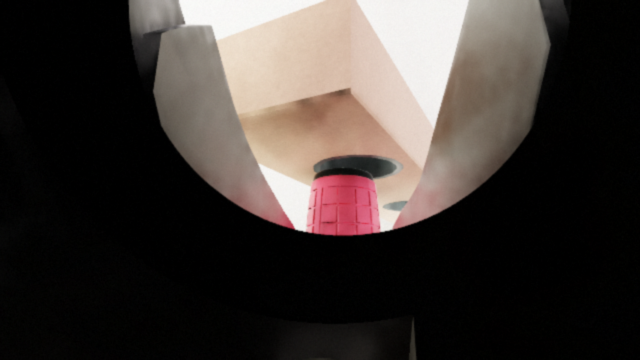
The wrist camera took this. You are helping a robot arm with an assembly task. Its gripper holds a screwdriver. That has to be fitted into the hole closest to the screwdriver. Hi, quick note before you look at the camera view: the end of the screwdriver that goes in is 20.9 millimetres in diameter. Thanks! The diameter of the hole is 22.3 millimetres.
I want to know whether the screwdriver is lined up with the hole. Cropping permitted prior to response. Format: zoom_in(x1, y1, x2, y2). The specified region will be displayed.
zoom_in(260, 100, 460, 300)
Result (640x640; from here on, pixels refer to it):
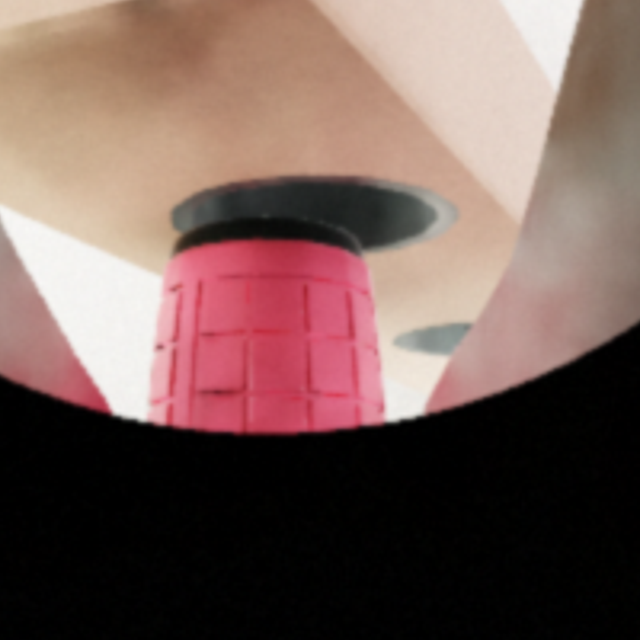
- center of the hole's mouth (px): [312, 221]
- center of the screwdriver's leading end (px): [266, 232]
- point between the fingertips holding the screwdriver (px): [266, 451]
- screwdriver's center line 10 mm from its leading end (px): [266, 336]
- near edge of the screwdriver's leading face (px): [264, 202]
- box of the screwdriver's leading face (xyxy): [174, 203, 358, 258]
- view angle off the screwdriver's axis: 73 degrees
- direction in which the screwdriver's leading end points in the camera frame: [0.02, -0.96, 0.28]

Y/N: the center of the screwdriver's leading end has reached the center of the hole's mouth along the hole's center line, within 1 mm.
yes
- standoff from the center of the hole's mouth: 0 mm
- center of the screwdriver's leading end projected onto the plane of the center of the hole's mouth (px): [266, 230]
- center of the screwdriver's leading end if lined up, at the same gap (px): [312, 223]

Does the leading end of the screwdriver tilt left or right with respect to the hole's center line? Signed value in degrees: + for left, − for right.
0

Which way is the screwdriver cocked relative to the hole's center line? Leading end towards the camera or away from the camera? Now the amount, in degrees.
1 degree away

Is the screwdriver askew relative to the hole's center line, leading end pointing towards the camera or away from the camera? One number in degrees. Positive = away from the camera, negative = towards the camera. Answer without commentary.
1

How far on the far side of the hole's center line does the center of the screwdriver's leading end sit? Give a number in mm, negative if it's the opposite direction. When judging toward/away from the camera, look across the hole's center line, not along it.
3

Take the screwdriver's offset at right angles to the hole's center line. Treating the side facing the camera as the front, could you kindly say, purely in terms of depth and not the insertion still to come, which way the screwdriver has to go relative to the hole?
Toward the front
